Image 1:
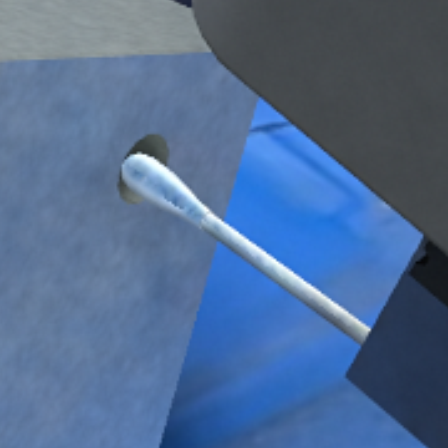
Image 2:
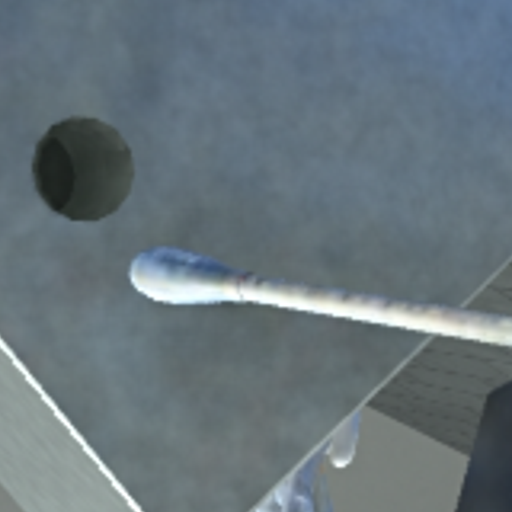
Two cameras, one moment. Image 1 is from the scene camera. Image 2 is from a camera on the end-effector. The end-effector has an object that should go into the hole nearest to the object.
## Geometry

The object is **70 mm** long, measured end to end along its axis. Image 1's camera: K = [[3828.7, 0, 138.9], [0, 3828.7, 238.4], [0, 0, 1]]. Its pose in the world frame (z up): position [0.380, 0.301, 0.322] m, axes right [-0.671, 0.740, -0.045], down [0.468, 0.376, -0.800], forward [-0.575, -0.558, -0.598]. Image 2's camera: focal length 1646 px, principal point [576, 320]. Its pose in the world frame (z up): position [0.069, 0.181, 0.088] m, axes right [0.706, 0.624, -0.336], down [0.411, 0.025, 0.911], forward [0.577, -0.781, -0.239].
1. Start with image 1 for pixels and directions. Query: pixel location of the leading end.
[128, 164]

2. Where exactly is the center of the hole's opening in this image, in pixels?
[143, 169]

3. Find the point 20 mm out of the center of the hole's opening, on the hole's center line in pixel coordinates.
[271, 232]

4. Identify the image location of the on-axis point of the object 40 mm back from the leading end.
[347, 322]

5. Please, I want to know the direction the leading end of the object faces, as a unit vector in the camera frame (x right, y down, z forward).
[-0.60, -0.45, 0.67]

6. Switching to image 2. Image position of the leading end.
[141, 269]

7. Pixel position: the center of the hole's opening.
[84, 169]

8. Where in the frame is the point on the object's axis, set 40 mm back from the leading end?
[471, 325]

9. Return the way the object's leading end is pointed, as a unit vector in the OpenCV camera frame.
[-0.74, -0.12, 0.66]

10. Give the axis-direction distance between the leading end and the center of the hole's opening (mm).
4 mm

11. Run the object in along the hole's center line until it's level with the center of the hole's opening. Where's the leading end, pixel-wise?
[122, 269]

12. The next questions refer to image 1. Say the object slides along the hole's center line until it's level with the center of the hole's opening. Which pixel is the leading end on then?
[102, 151]

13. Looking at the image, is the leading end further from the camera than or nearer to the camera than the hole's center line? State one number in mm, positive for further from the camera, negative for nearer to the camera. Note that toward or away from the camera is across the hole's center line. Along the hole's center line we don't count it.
-9

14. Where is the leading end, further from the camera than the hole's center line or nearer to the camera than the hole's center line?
Nearer

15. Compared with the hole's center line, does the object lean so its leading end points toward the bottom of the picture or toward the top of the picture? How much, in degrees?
Up, 7.1 deg

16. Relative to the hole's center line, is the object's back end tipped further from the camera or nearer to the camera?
Nearer

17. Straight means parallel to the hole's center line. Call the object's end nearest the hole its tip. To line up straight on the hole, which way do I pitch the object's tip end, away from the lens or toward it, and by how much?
Toward the lens, 8.4°

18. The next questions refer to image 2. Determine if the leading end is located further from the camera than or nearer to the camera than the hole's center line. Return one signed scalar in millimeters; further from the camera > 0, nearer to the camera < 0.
3
